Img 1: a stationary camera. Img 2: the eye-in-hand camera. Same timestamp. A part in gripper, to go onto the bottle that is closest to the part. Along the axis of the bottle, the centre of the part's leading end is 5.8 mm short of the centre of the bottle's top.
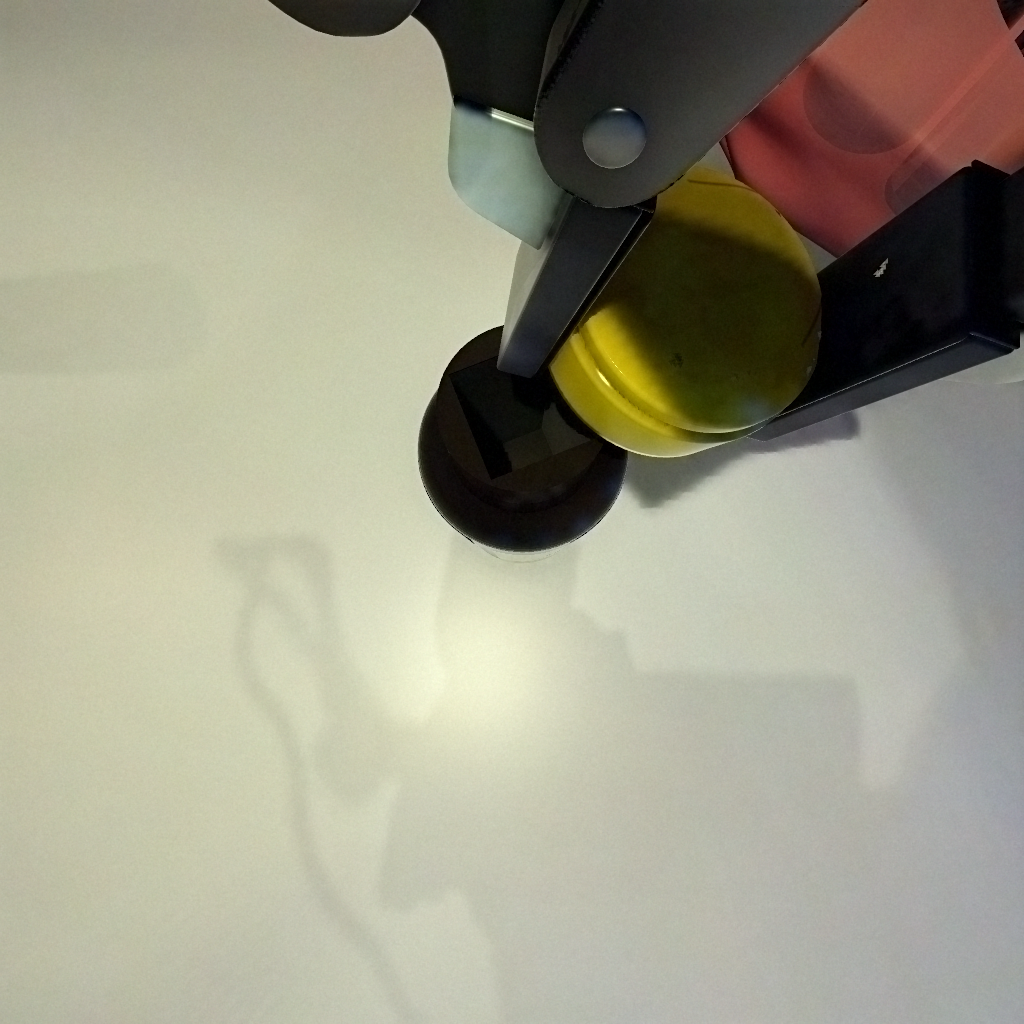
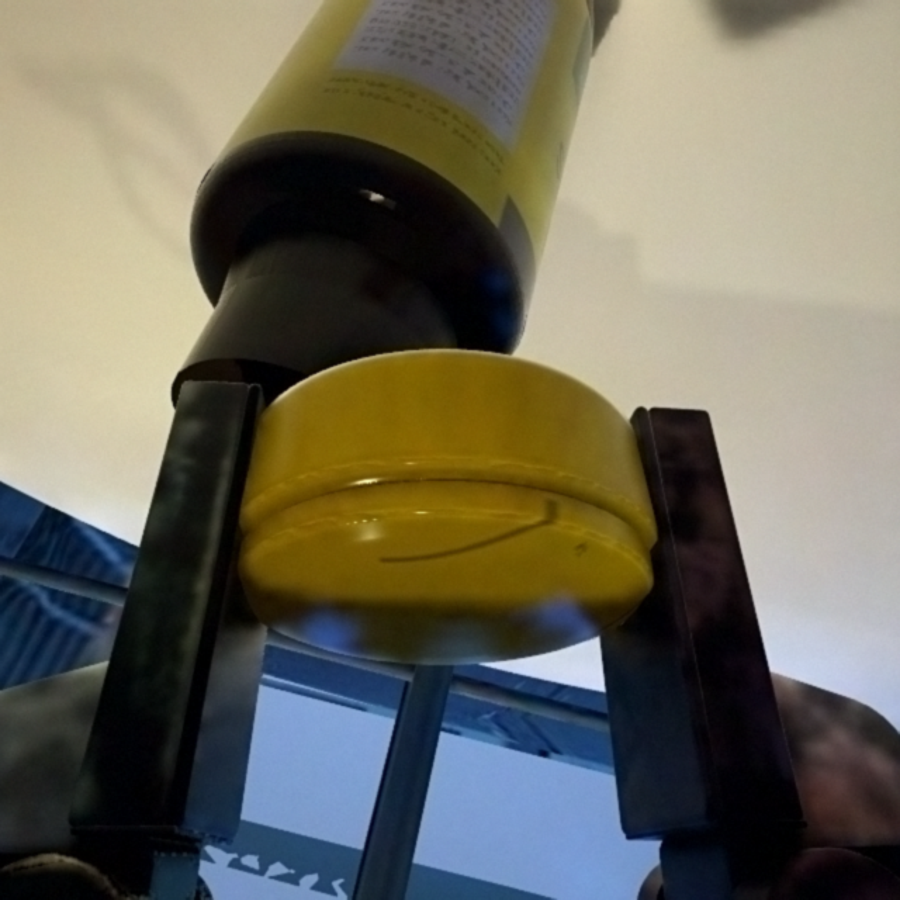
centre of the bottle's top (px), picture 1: (524,404)
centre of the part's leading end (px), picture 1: (654,341)
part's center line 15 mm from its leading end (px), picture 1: (712,289)
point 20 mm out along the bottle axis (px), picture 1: (527,350)
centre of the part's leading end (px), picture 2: (443,472)
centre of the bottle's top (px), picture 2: (293,442)
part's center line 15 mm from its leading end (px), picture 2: (443,610)
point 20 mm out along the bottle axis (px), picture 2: (230,588)
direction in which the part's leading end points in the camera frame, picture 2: [0.00, -0.85, 0.53]
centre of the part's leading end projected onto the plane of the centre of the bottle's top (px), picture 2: (456,428)
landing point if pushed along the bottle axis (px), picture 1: (645,357)
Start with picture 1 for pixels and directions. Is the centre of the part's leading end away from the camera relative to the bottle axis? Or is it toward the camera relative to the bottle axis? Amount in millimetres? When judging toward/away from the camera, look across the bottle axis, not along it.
away, 15.6 mm
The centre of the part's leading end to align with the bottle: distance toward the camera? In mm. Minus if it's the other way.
15.6
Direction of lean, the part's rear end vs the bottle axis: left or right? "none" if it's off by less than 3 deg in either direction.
right
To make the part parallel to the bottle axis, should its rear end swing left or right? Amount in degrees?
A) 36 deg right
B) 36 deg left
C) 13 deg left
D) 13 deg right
C
